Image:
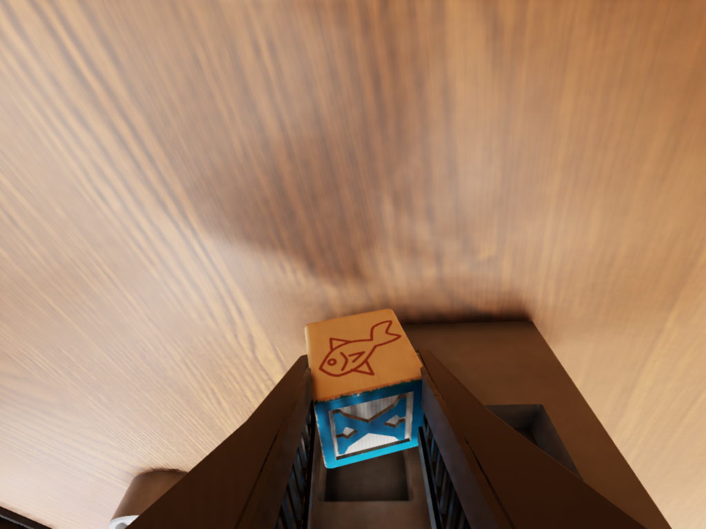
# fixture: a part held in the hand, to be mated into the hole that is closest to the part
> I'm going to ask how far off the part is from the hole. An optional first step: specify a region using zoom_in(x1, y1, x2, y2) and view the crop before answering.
zoom_in(230, 249, 510, 529)
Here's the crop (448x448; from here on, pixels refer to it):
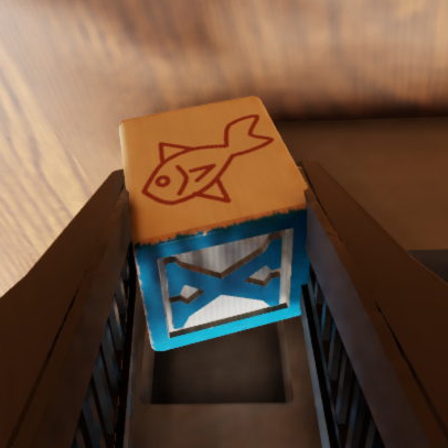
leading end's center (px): (213, 261)
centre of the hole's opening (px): (214, 320)
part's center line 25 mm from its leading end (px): (208, 175)
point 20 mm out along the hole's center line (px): (211, 273)
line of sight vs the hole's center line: 24.4°
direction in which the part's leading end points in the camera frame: [0.06, 0.87, 0.49]
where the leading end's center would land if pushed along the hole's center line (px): (217, 309)

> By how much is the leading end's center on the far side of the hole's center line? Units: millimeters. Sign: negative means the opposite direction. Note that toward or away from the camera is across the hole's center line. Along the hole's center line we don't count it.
2.2

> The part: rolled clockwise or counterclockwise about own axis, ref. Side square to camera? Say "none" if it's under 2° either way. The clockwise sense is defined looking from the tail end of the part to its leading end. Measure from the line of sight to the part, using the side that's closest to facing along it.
counterclockwise

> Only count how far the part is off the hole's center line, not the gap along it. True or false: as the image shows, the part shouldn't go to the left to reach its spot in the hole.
False

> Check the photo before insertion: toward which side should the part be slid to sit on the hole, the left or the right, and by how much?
The left, 0.7 mm

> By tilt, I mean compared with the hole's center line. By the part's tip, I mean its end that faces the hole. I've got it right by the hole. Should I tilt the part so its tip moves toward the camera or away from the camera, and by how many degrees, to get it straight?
Tip away from the camera, 4.9°

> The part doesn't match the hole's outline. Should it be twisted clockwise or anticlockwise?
clockwise

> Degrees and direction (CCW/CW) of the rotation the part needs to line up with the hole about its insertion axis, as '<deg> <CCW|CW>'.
13.0 CW
